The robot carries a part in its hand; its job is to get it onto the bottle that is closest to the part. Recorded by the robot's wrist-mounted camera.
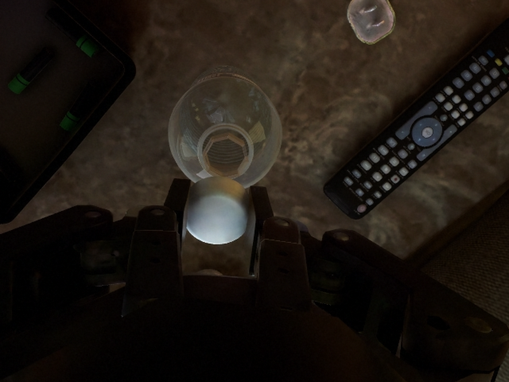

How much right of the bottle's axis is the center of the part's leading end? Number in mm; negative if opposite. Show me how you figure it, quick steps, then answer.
Leading end at (217, 204), bottle at (225, 158)
Gap along the axis ≈ 31.0 mm
Pushed straight on, it lands at (218, 181)
Its miss has a component of 6.6 px left
Scale that way ≈ 2.14 px/mm
Offset = 6.6 / 2.14 = 3.1 mm
Answer: -3.1

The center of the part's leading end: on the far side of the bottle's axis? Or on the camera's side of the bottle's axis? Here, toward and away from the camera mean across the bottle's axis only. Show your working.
Leading end at (217, 204), bottle at (225, 158)
Gap along the axis ≈ 31.0 mm
Pushed straight on, it lands at (218, 181)
Its miss has a component of 23.0 px away from the camera
Scale that way ≈ 2.06 px/mm
Offset = 23.0 / 2.06 = 11.2 mm
Answer: Far side

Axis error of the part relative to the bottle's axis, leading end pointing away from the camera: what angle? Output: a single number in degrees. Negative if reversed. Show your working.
If it were straight, the part would be seen about 20° from end-on
It's seen about 35° from end-on
Its back end leans 35 - 20 = 15° away from the camera, so its leading end points towards the camera
Answer: -15

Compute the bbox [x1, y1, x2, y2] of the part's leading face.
[184, 175, 250, 230]

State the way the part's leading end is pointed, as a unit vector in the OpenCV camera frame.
[-0.03, -0.54, 0.84]
